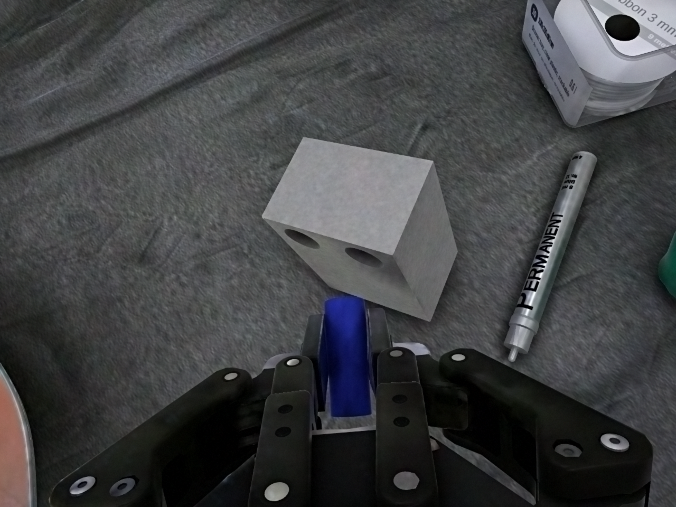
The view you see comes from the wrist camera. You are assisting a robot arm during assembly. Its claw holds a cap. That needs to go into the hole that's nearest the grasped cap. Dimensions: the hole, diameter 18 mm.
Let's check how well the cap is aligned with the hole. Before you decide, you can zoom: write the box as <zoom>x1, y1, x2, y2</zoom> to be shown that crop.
<zoom>220, 210, 470, 460</zoom>
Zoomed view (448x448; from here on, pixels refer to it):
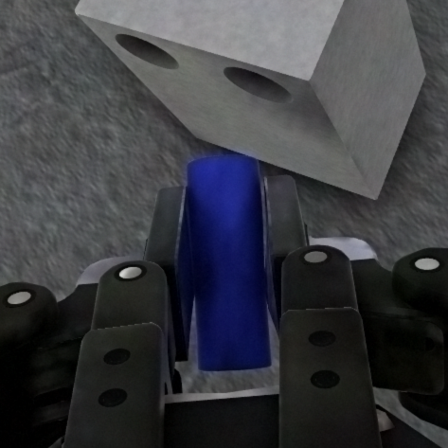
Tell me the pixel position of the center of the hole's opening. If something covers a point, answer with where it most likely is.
(257, 85)
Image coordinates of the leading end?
(222, 161)
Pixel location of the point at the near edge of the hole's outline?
(262, 75)
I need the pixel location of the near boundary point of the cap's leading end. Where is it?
(225, 154)
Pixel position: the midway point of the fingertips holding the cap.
(226, 223)
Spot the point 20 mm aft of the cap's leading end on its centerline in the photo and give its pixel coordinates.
(227, 249)
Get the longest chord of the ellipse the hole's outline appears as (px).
76
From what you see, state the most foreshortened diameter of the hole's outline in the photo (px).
21
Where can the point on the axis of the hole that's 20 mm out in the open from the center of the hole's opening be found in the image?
(223, 161)
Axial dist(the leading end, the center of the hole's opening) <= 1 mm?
No
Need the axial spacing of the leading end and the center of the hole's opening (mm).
20.0
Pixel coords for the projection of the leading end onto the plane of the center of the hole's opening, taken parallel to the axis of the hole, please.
(256, 84)
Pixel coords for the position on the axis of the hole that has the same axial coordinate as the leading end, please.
(223, 161)
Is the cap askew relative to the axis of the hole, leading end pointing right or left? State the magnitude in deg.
27° left
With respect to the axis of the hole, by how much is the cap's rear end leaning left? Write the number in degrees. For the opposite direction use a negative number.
-27
